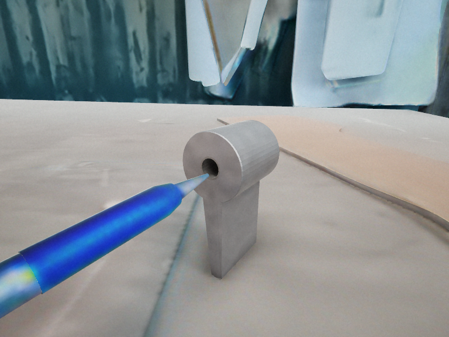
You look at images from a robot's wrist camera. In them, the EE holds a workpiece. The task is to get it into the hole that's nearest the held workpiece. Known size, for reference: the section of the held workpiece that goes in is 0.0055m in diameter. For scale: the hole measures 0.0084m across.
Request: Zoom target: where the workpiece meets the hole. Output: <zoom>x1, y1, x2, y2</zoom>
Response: <zoom>150, 130, 250, 230</zoom>
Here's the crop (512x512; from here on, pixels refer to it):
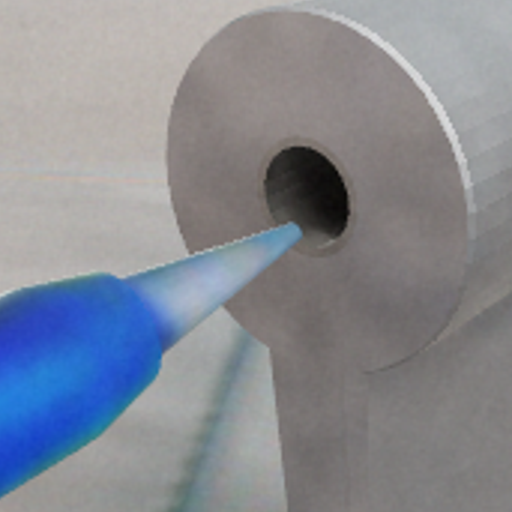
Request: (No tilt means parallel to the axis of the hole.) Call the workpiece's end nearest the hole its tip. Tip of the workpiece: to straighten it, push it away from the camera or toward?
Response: Away
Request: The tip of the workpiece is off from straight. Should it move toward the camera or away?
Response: away
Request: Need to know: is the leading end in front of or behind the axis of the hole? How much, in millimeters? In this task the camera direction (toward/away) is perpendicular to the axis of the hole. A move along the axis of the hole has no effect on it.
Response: behind, 0.9 mm
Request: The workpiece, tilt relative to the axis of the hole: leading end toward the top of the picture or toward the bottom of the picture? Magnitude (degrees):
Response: up, 3°
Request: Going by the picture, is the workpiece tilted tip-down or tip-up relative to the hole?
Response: tip-up
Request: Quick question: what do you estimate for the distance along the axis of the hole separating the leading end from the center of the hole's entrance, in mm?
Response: 2.0 mm
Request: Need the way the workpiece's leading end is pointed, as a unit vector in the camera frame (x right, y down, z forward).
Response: [0.62, -0.35, 0.71]
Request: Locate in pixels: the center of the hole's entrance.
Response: (306, 197)
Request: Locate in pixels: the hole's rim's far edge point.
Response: (270, 214)
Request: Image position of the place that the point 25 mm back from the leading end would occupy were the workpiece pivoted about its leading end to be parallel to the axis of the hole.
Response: (57, 345)
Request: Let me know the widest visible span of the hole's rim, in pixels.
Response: 105 px
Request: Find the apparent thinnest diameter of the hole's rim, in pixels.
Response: 79 px
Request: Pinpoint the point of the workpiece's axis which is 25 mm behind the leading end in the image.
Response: (42, 370)
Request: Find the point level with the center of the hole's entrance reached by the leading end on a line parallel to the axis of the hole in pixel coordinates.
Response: (309, 224)
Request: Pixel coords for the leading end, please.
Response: (294, 232)
